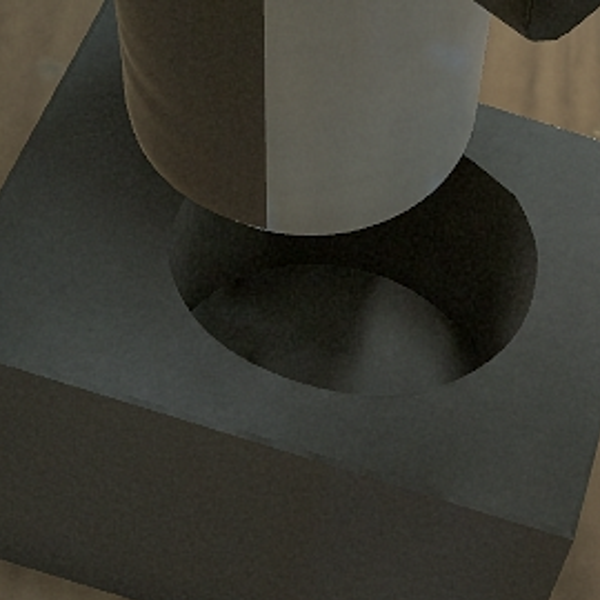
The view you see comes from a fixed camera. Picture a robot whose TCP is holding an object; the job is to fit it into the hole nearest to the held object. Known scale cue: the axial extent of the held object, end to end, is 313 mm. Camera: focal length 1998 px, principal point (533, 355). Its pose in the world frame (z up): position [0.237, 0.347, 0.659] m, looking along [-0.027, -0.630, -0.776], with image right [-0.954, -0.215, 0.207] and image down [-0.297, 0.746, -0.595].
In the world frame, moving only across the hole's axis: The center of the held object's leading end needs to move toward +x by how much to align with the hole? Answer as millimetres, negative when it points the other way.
-13
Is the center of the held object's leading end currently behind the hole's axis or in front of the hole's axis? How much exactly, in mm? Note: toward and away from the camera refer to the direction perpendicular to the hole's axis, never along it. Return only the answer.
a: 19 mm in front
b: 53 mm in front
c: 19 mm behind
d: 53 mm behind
c
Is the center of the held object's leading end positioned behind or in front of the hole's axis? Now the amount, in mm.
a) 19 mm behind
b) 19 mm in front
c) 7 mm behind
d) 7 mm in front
a
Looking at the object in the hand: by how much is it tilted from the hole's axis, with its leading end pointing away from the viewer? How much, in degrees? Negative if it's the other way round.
11
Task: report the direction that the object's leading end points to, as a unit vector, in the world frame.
[-0.05, -0.20, -0.98]
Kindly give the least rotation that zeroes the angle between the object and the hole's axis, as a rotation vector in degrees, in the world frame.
[11, -3, 0]
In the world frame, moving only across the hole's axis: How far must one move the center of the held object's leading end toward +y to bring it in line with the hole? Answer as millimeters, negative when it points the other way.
17
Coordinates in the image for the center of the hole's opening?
(357, 248)
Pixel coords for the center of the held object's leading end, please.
(303, 94)
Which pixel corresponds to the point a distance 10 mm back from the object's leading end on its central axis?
(304, 50)
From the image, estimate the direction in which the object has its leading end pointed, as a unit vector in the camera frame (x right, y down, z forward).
[-0.11, 0.45, 0.89]
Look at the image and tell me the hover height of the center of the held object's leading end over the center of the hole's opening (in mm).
7
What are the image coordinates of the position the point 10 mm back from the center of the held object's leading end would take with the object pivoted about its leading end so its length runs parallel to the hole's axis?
(312, 40)
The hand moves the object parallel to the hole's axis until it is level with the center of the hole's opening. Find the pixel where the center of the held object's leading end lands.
(297, 130)
